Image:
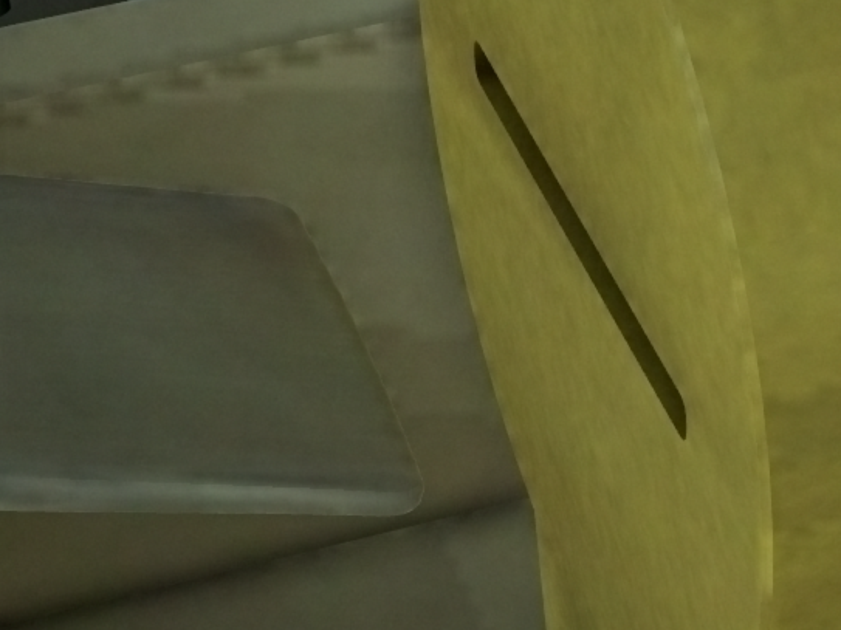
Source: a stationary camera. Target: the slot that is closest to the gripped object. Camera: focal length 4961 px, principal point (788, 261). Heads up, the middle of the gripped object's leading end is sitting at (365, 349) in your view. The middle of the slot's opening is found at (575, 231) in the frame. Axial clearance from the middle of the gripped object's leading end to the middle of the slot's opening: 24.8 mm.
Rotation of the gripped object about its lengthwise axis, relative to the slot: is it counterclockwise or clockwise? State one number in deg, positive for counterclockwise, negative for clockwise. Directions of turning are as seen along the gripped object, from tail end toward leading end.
9.6
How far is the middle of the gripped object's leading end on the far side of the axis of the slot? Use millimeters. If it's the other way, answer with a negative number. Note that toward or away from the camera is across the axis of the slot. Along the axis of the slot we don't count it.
-12.3
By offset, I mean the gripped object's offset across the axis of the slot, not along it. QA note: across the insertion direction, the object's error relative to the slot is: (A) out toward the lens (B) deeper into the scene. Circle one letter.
A
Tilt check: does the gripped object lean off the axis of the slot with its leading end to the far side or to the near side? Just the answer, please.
far side
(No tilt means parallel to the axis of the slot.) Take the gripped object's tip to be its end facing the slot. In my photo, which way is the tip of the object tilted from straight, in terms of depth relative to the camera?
Away from the camera
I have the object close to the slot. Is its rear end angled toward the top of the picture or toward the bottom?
Top
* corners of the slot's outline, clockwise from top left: (473, 34), (686, 404), (686, 447), (475, 75)
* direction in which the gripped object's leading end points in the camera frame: [0.94, 0.05, 0.34]
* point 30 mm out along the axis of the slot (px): (269, 300)
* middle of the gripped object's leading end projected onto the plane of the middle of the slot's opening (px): (622, 291)
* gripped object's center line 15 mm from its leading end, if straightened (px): (205, 386)
